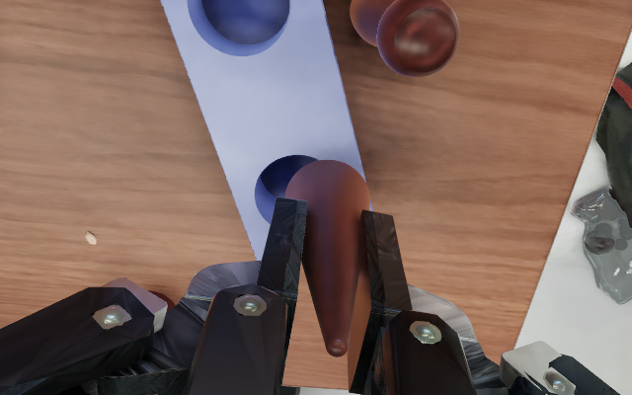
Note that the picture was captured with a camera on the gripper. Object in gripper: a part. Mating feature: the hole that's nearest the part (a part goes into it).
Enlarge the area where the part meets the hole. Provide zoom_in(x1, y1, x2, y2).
zoom_in(130, 15, 510, 395)
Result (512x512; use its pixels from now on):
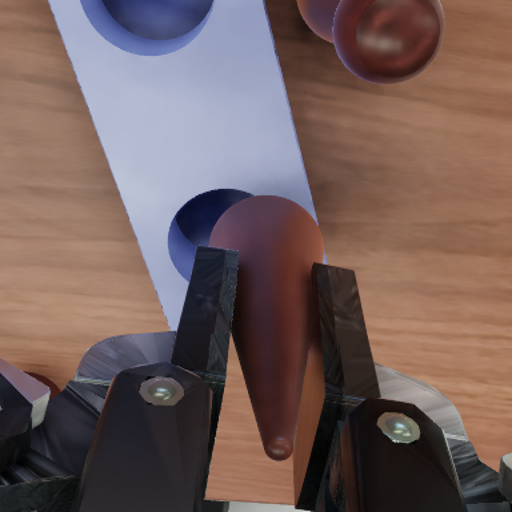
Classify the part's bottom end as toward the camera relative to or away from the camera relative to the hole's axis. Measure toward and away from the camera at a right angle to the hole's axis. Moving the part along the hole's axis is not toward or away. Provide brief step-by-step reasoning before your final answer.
Leading end at x=266, y=251, hole at x=226, y=243
Gap along the axis ≈ 8.4 mm
Pushed straight in, it lands at x=264, y=235
Its miss has a component of 5.5 px toward the camera
Scale that way ≈ 4.0 px/mm
Offset = 5.5 / 4.0 = 1.4 mm
Answer: Toward
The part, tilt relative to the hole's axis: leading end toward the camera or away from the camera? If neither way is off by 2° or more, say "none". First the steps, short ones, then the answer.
If it were straight, the part would be seen about 26° from end-on
It's seen about 17° from end-on
Its tail end leans 26 - 17 = 9° toward the camera, so its leading end points away from the camera
Answer: Away
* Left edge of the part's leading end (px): x=208, y=254
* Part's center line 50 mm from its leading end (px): x=273, y=350
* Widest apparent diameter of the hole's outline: 117 px
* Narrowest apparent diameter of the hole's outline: 105 px
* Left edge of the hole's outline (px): x=167, y=246
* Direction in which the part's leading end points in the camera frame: [0.00, -0.28, 0.96]
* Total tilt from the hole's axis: 9°
